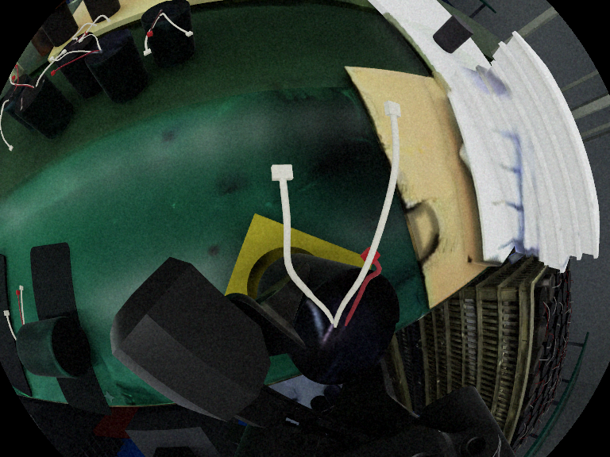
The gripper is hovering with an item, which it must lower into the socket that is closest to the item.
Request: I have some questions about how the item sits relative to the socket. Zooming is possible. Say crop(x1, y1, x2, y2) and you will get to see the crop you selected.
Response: crop(190, 120, 450, 380)
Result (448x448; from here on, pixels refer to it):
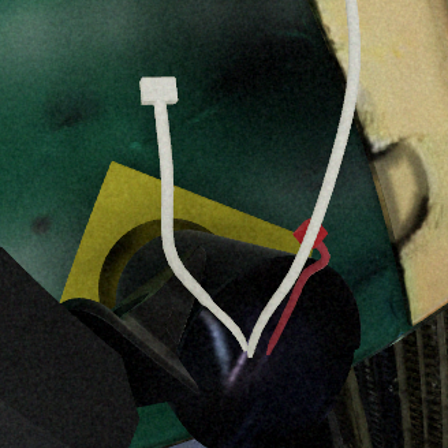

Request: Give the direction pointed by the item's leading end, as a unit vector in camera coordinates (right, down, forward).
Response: [-0.37, 0.02, 0.93]

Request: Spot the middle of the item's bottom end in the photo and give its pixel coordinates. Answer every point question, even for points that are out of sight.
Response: (182, 297)

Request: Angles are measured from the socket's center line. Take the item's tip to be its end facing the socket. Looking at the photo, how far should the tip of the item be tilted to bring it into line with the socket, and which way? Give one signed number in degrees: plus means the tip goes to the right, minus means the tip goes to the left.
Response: 7°

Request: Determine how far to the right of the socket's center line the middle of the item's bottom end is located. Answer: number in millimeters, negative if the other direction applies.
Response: +5

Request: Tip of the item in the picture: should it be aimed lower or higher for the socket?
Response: lower

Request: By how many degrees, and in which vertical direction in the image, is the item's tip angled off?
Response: 5° up

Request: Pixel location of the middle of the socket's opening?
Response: (170, 289)

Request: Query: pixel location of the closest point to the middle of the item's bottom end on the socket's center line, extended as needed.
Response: (173, 291)

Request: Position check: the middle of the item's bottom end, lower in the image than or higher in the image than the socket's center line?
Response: lower

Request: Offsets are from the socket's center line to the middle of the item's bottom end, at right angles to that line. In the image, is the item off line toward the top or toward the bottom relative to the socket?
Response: Toward the bottom

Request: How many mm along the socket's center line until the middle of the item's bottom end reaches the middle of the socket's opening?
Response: Unclear when looking along the axis: roughly 0 to 19 mm. A side view would help.

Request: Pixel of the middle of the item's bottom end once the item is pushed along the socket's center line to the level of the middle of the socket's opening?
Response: (179, 295)
